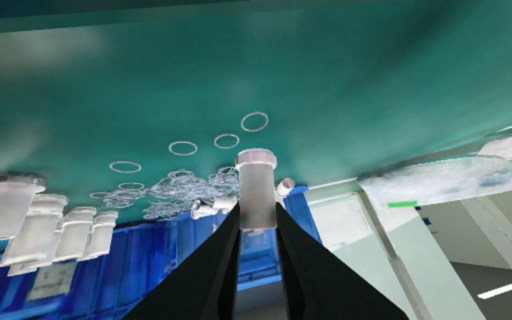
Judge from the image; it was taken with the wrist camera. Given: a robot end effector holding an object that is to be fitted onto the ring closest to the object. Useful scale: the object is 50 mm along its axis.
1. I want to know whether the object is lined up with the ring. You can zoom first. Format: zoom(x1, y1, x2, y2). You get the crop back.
zoom(170, 80, 380, 290)
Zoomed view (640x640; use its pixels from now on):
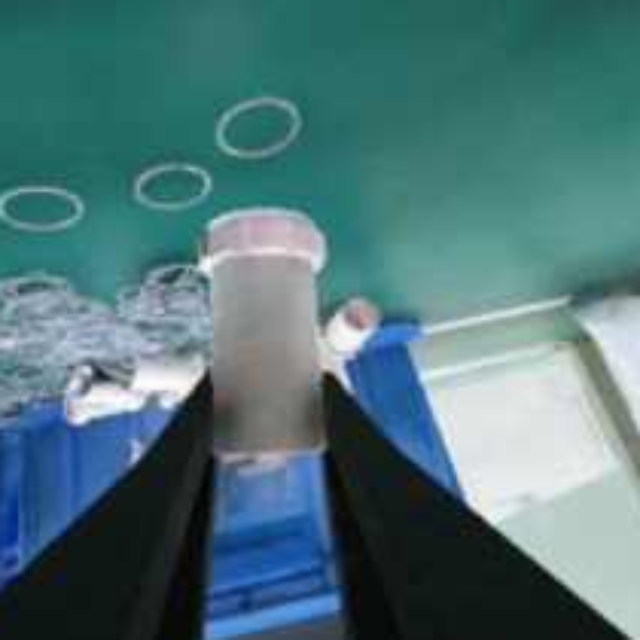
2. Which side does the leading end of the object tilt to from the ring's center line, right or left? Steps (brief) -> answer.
Leading end at (260, 227)
50 mm back along its center line: (269, 448)
If it were straight, that would be at (312, 443)
The difference has a component of 44.6 px left
At about 4.84 px/mm, that's 44.6 / 4.84 = 9.2 mm
Its rear end leans asin(9.2 / 50) = 11° that way, so its leading end points right
=> Right
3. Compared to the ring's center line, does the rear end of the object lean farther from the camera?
Yes
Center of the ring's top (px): (258, 130)
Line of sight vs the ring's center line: 52°
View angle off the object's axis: 69°
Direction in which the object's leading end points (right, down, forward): [-0.04, -0.95, 0.32]
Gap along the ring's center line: 31.3 mm
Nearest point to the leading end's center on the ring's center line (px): (284, 227)
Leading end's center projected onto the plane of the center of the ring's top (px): (236, 129)
